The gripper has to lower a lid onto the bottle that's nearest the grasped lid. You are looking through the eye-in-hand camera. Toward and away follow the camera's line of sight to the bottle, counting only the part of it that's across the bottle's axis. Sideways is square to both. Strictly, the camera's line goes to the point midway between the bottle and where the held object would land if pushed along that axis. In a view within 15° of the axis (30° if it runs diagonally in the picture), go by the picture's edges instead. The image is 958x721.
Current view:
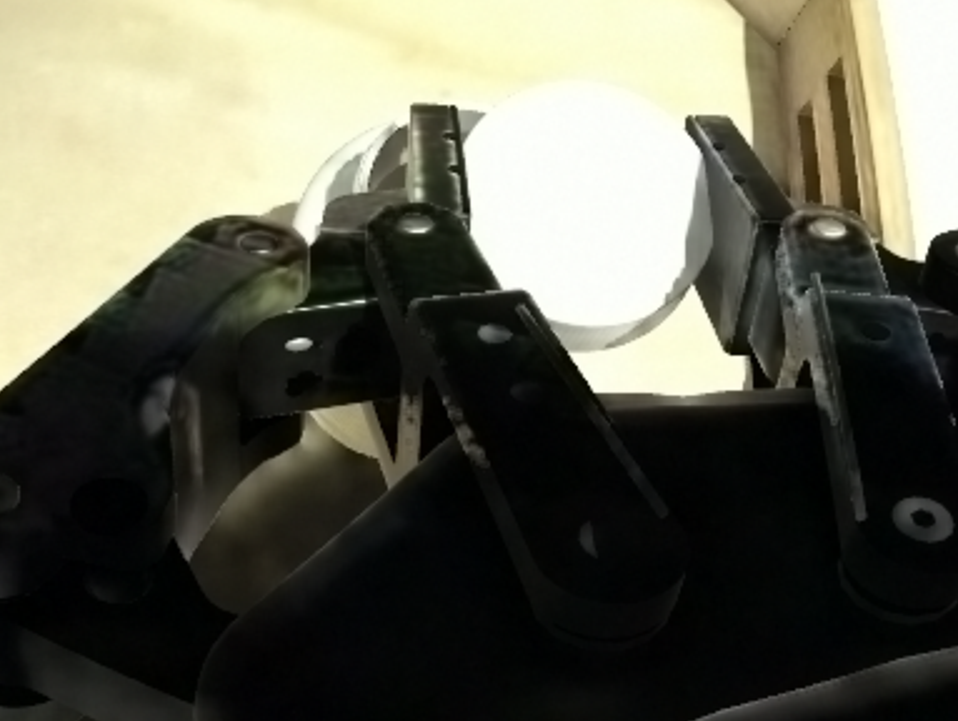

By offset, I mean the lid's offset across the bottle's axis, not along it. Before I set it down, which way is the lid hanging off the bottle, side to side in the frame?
Right
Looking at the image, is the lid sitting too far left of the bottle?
No
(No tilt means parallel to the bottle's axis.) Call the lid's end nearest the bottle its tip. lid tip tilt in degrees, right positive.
3
